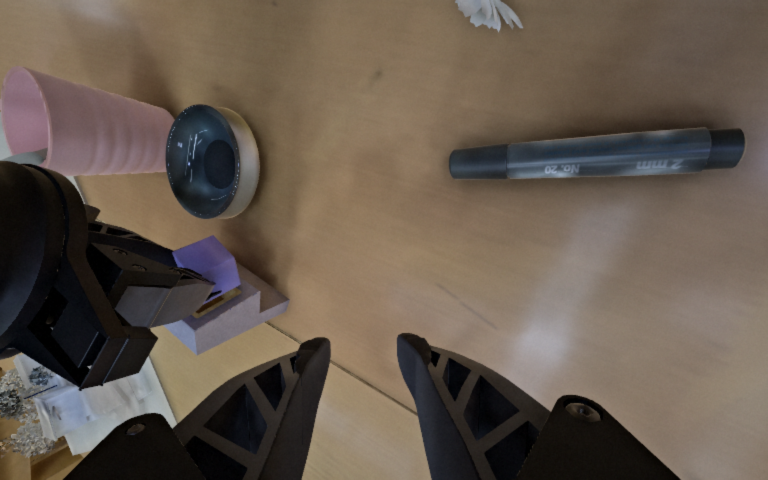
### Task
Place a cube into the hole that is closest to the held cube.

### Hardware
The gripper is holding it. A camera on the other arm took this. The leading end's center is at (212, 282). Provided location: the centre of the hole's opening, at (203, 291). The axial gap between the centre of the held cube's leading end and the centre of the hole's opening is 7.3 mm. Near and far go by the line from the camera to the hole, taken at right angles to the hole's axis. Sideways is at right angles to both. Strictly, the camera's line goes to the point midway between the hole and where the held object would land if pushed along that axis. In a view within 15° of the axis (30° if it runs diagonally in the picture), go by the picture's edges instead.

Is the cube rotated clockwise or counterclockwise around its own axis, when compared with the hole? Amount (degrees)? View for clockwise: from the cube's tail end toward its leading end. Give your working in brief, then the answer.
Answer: Across its leading end, its midline runs from (192, 292) to (231, 272)
Matched to the hole, that would run from (194, 294) to (229, 271)
So it's rolled about 10° clockwise
So: clockwise, 10°
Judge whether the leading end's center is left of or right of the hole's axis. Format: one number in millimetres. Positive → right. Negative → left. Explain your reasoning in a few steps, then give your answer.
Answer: Leading end at (212, 282), hole at (203, 291)
Gap along the axis ≈ 7.3 mm
Pushed straight in, it lands at (213, 289)
Its miss has a component of 9.6 px right
Scale that way ≈ 1.55 px/mm
Offset = 9.6 / 1.55 = 6.2 mm
So: 6.2
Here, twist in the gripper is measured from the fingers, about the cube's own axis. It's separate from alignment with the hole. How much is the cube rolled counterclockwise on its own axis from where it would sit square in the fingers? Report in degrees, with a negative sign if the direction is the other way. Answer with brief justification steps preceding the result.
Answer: Across its leading end, its midline runs from (192, 292) to (231, 272)
Square in the fingers, that would run from (194, 294) to (229, 271)
So it's rolled about 10° clockwise
So: -10
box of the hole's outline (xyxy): [169, 271, 236, 314]
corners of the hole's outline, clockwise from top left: (169, 290), (208, 271), (236, 292), (198, 314)
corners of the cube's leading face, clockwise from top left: (183, 279), (221, 261), (241, 284), (202, 305)
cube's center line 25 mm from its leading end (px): (204, 258)
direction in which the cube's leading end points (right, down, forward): [-0.14, 0.73, 0.67]
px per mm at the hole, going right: 1.6
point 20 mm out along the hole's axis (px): (201, 270)
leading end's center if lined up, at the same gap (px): (203, 283)
